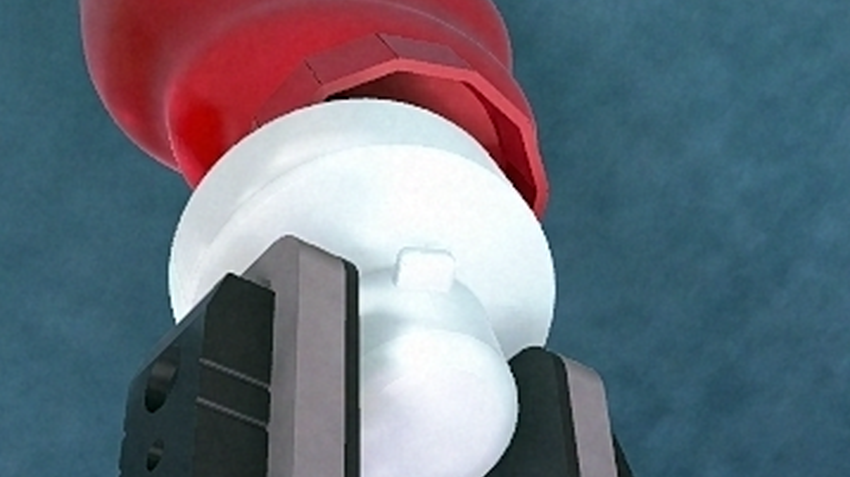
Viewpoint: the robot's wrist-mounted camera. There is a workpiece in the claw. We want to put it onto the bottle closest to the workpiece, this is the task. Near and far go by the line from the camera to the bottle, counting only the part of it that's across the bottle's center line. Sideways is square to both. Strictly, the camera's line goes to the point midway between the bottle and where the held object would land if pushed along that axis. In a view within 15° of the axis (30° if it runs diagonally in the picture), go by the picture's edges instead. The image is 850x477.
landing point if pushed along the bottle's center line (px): (340, 250)
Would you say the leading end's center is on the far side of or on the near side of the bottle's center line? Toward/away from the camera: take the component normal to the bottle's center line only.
far side
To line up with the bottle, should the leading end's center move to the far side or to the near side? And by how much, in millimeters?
near side, 1.0 mm
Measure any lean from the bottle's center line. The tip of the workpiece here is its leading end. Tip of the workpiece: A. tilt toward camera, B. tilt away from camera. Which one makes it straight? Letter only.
B
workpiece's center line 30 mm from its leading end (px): (413, 401)
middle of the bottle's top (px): (402, 207)
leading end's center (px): (346, 263)
